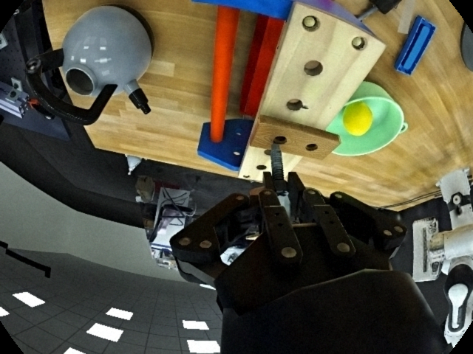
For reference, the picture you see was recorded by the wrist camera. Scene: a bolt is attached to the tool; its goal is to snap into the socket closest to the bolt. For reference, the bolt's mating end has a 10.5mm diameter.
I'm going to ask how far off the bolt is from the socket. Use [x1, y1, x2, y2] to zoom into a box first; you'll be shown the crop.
[210, 100, 310, 200]
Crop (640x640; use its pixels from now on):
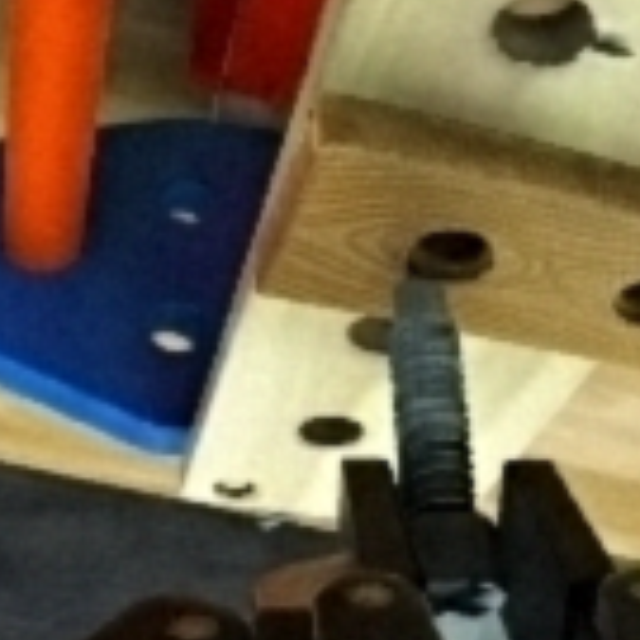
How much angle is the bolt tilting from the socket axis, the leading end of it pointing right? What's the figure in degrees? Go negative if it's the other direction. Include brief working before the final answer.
Leading end at x=418, y=290
50 mm back along its center line: x=444, y=589
If it were straight, that would be at x=424, y=591
The difference has a component of 20.5 px right
At about 7.18 px/mm, that's 20.5 / 7.18 = 2.9 mm
Its tail end leans asin(2.9 / 50) = 3° that way, so its leading end points left
Final answer: -3
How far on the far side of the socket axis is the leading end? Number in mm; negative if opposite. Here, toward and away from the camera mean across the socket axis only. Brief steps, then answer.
Leading end at x=418, y=290, socket at x=450, y=258
Gap along the axis ≈ 1.9 mm
Pushed straight in, it lands at x=418, y=280
Its miss has a component of 21.4 px to the far side
Scale that way ≈ 3.69 px/mm
Offset = 21.4 / 3.69 = 5.8 mm
Final answer: 5.8
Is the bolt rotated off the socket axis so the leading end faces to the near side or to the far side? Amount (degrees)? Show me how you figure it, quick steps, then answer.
If it were straight, the bolt would be seen about 56° from end-on
It's seen about 55° from end-on
Its tail end leans 56 - 55 = 1° to the near side, so its leading end points to the far side
Final answer: far side, 1 deg
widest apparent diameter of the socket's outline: 85 px
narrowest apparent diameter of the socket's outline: 50 px
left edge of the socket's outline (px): x=407, y=259
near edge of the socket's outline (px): x=450, y=232
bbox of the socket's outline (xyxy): [407, 232, 493, 282]
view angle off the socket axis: 54 deg
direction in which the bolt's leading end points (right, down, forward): [0.02, -0.90, 0.44]
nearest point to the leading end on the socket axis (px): x=451, y=268
